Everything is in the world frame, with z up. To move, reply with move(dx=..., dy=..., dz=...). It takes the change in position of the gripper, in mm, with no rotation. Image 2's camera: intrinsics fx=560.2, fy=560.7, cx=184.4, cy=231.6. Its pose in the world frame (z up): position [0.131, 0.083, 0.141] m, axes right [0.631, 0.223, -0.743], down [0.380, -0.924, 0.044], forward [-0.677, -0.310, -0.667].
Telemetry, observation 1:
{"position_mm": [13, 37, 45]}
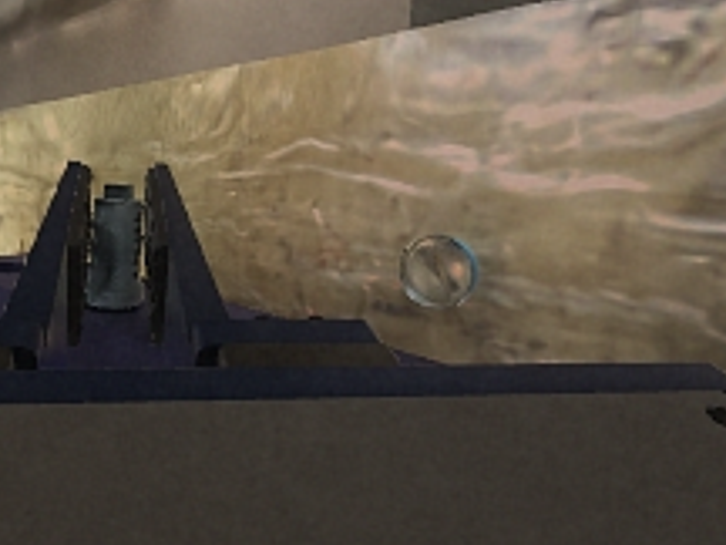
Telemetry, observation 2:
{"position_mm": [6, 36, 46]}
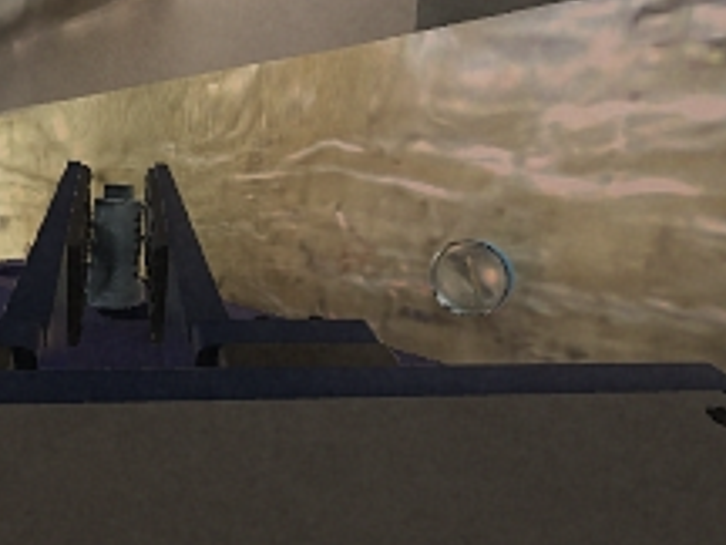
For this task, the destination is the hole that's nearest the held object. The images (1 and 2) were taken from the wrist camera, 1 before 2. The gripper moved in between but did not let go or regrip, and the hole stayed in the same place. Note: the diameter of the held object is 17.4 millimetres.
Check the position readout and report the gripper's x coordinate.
6 mm
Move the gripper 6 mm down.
move(dx=0, dy=0, dz=-6)
